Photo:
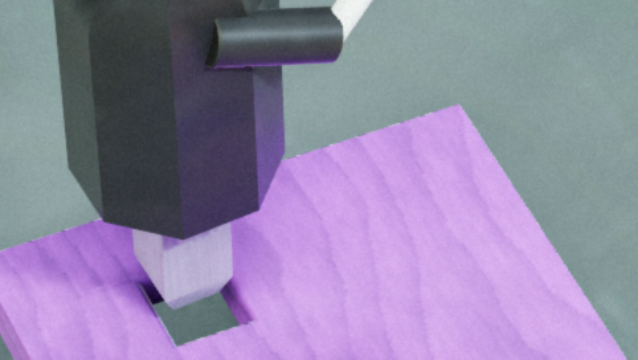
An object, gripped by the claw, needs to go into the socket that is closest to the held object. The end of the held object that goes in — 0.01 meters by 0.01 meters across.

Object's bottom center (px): (184, 284)
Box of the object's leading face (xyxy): [144, 253, 225, 315]
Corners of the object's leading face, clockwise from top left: (144, 274), (198, 253), (225, 293), (170, 315)
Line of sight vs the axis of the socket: 39.1°
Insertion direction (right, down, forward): [-0.04, 0.69, 0.73]
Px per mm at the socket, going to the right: 7.5
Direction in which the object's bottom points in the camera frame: [0.05, 0.71, 0.70]
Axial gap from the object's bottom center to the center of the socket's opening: 1.7 mm
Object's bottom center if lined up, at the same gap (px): (198, 291)
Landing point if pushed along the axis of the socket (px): (184, 292)
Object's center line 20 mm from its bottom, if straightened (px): (191, 186)
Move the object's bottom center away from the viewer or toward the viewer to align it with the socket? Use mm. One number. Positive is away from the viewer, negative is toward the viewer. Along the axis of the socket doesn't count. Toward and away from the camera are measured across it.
-1.1
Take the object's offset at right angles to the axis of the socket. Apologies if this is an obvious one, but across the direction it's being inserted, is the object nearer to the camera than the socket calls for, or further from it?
further
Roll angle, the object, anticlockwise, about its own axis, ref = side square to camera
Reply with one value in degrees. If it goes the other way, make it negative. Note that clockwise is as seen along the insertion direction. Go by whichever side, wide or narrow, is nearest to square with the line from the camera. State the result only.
23.3
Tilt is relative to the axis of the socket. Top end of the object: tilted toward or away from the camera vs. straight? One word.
away
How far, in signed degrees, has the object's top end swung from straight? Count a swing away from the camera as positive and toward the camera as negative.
+2.0°
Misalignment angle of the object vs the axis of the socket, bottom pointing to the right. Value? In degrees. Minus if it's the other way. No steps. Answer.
5.0
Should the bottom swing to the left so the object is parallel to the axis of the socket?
Yes
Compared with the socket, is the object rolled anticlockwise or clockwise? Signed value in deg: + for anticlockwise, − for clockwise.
1.7
